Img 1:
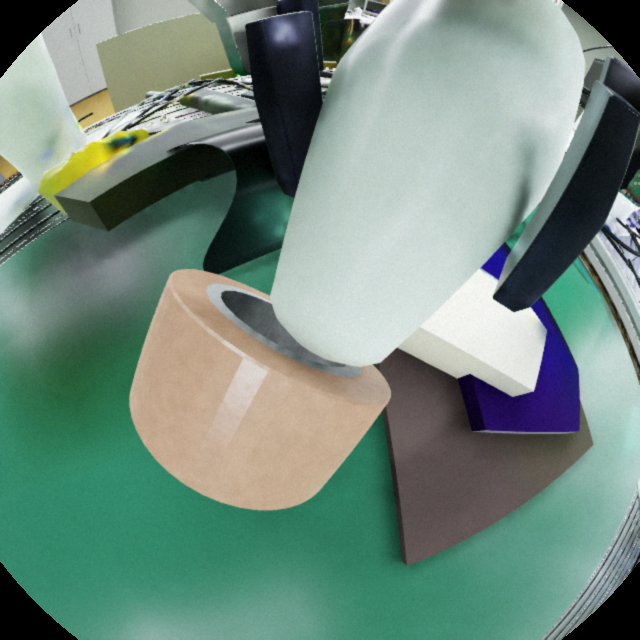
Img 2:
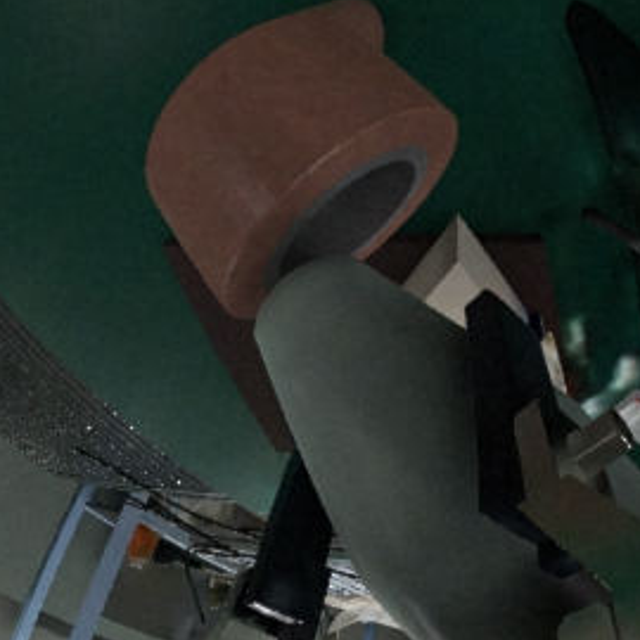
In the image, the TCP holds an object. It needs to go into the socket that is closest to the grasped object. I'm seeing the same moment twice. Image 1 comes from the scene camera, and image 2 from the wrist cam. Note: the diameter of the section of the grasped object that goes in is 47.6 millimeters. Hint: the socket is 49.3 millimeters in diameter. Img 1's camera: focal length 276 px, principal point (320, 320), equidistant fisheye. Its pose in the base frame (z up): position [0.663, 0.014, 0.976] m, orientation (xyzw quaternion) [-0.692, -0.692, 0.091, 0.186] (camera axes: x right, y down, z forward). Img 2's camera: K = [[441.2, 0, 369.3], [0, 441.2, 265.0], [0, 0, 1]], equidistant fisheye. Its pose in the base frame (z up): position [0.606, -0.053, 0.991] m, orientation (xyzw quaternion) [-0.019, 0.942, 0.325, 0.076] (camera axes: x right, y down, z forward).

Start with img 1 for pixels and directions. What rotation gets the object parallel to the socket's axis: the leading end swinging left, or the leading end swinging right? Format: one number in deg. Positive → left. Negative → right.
-1
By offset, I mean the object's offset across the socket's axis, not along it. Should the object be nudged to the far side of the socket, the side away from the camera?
Yes
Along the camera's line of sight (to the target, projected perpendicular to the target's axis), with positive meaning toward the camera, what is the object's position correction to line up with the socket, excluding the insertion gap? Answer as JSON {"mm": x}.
{"mm": -20}
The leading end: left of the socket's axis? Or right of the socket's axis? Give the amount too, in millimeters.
10 mm right
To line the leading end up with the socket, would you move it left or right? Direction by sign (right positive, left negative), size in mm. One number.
-10
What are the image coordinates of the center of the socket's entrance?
(286, 325)
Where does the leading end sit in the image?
(313, 348)
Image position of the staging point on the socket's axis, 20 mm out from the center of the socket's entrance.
(315, 274)
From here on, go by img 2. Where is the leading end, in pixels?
(291, 278)
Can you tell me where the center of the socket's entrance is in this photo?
(350, 225)
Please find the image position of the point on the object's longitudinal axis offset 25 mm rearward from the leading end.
(348, 351)
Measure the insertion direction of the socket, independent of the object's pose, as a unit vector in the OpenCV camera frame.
[-0.64, -0.74, 0.22]
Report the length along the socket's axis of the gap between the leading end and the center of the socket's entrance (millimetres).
3
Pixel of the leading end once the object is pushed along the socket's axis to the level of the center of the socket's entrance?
(285, 271)
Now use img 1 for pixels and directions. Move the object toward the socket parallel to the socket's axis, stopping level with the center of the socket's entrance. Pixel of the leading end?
(308, 356)
